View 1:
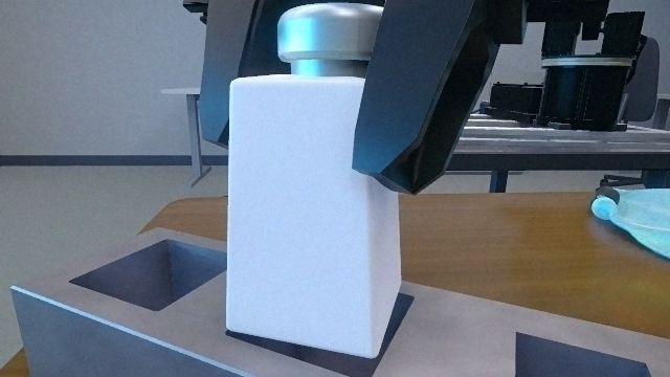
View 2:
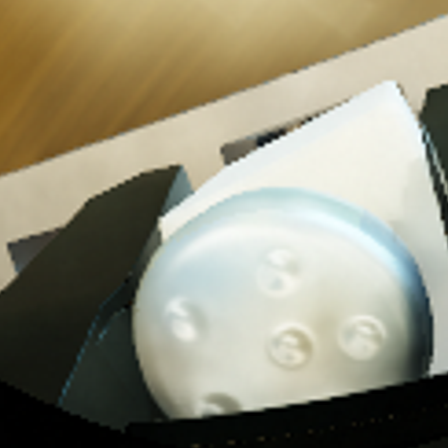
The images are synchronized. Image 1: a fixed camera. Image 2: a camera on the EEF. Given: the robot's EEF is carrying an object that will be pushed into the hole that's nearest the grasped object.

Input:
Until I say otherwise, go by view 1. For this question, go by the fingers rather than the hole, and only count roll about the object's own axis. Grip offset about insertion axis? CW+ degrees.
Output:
-14°
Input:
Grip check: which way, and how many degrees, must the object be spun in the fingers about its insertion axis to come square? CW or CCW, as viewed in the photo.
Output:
CW 14°
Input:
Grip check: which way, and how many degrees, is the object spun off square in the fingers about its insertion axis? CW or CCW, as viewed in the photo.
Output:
CCW 14°
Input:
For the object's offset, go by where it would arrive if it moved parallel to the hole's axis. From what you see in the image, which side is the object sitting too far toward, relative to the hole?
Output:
The left
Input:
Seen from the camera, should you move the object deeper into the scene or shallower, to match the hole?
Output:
Shallower
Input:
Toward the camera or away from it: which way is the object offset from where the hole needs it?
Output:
Away
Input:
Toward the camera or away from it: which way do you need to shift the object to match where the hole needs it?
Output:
Toward
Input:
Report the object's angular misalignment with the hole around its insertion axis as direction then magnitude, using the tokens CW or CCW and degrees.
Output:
CCW 8
